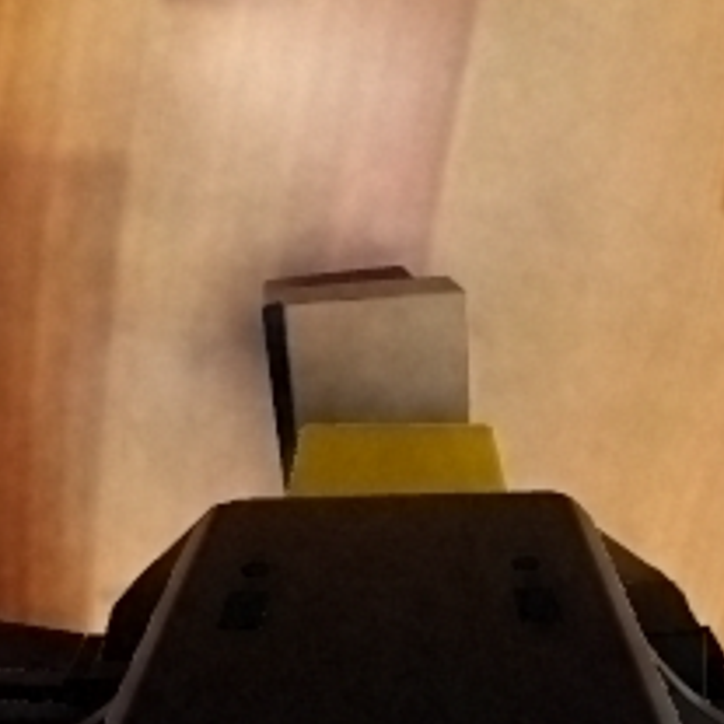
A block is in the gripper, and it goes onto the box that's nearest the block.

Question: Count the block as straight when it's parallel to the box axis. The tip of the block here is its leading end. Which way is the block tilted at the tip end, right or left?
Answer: Right
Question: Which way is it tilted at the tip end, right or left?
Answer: right
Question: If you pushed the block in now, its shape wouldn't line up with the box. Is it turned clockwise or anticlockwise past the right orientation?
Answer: It's turned clockwise past it.
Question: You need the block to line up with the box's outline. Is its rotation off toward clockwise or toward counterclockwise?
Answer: It's off toward clockwise.
